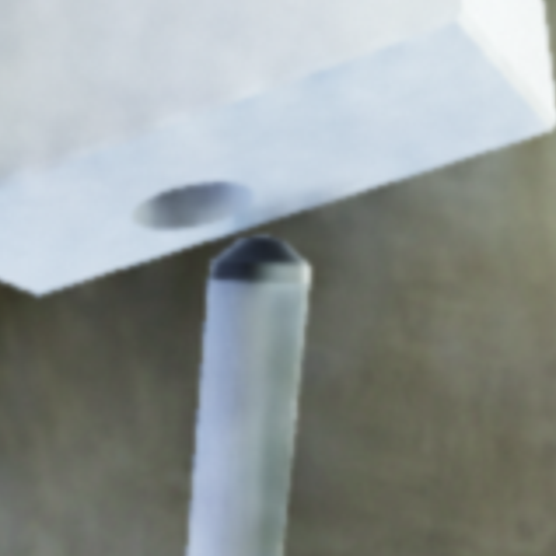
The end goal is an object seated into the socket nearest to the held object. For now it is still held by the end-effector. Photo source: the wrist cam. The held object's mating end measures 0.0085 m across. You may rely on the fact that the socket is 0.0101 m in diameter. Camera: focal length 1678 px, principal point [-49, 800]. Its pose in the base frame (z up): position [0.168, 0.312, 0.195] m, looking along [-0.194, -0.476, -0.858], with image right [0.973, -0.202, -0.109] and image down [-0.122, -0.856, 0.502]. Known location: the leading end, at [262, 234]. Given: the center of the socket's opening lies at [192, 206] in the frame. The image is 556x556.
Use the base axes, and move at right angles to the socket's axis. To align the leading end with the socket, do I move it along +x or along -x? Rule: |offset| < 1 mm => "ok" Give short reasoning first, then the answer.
Move right ≈ -5.4 mm, along [1.00, 0.00, 0.01]
Move farther from the camera ≈ -5.9 mm, along [0.01, -0.50, -0.87]
x: -5.4 × 1.0 + -5.9 × 0.01 = -5.5 mm
Answer: -x

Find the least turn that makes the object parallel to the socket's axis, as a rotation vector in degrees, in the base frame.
[-19, 6, 11]

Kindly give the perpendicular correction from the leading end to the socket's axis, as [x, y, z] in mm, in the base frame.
[-5.5, 2.9, 5.0]

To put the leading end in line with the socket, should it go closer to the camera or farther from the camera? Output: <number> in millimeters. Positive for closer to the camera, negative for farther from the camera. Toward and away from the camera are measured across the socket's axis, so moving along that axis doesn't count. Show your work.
Leading end at [262, 234], socket at [192, 206]
Gap along the axis ≈ 1.4 mm
Pushed straight in, it lands at [260, 217]
Its miss has a component of 23.7 px farther from the camera
Scale that way ≈ 4.05 px/mm
Offset = 23.7 / 4.05 = 5.9 mm
Answer: +5.9

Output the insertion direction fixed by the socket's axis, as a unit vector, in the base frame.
[0.00, 0.87, -0.50]

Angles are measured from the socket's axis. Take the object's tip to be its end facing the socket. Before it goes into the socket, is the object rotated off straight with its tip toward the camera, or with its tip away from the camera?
It's rotated with its tip toward the camera.

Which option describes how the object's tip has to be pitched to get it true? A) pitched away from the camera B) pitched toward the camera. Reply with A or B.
A
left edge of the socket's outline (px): [131, 218]
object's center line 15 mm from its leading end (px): [246, 414]
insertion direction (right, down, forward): [-0.12, -0.99, 0.02]
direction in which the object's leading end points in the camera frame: [0.03, -0.94, -0.34]
